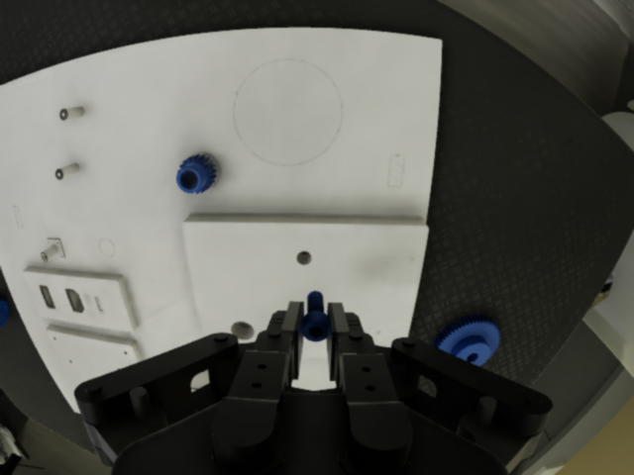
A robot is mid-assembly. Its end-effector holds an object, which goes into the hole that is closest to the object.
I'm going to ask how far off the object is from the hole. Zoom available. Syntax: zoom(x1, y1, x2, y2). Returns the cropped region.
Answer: zoom(220, 200, 360, 340)
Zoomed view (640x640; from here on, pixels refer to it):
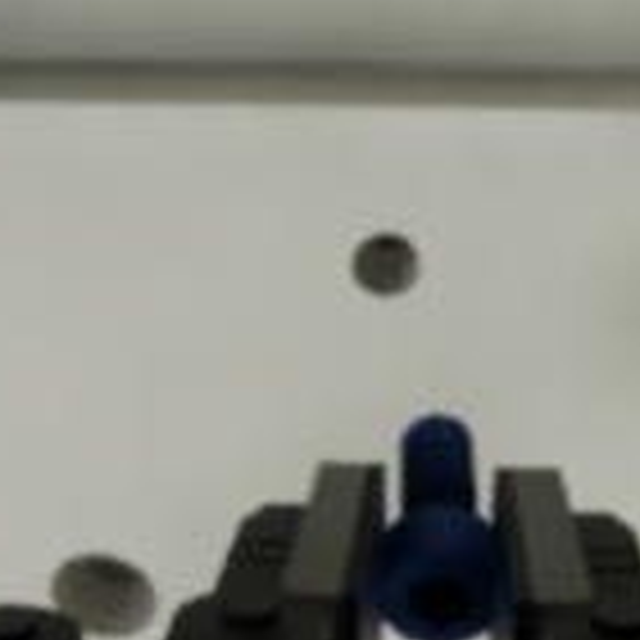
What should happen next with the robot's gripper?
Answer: Move the object 6.8 mm to the left and 6.1 mm toward the viewer. Then guide it straight in.
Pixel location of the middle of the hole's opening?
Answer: (386, 266)
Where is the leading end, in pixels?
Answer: (436, 441)
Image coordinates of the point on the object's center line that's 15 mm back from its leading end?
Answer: (438, 519)
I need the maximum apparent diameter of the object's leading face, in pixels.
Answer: 72 px
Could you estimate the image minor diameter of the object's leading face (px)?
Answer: 59 px
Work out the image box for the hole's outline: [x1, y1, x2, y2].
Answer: [352, 235, 420, 296]
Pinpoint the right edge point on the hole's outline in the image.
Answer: (420, 267)
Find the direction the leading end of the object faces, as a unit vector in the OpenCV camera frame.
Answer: [-0.02, -0.40, 0.91]
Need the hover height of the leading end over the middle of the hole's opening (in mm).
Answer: 32.0 mm
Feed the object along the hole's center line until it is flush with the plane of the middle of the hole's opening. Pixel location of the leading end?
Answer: (436, 308)
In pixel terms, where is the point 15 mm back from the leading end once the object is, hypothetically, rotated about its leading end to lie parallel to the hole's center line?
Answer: (436, 519)
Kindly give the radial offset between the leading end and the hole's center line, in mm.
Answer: 9.1 mm
